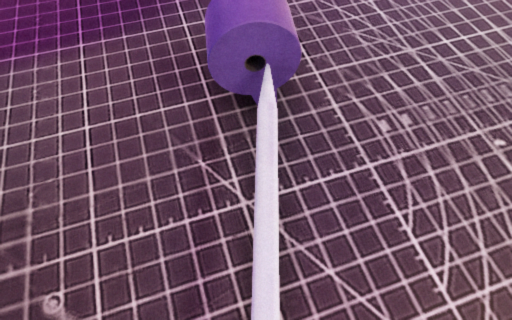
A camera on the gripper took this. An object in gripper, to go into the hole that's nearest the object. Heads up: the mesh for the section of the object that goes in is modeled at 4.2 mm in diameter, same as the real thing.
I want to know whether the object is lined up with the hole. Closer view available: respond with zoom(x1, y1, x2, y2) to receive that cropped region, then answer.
zoom(220, 30, 320, 130)
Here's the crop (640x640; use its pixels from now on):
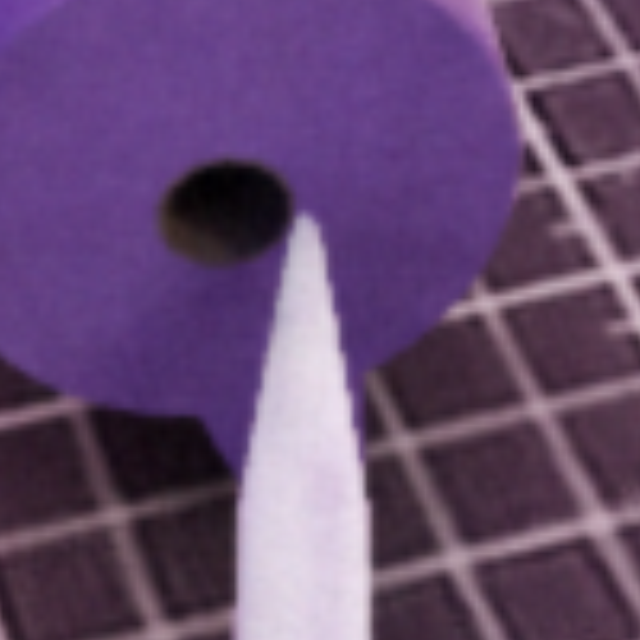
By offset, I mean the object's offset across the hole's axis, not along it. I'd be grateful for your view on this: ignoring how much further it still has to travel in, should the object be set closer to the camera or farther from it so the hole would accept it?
closer
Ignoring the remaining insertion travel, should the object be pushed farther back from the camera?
No.
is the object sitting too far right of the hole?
yes
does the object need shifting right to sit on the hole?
no
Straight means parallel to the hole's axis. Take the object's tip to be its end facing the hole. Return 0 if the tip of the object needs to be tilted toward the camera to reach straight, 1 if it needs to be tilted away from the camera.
1
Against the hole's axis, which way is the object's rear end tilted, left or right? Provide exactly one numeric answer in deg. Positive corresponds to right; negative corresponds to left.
-9
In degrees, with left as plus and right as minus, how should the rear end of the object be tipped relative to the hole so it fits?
-9°
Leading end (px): (305, 220)
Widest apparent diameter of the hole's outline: 130 px
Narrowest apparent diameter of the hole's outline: 97 px
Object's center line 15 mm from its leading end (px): (303, 451)
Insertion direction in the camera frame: [-0.13, -0.87, 0.48]
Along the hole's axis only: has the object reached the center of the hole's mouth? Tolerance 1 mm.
Yes
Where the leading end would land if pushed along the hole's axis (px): (303, 210)
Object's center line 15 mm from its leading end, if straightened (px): (350, 438)
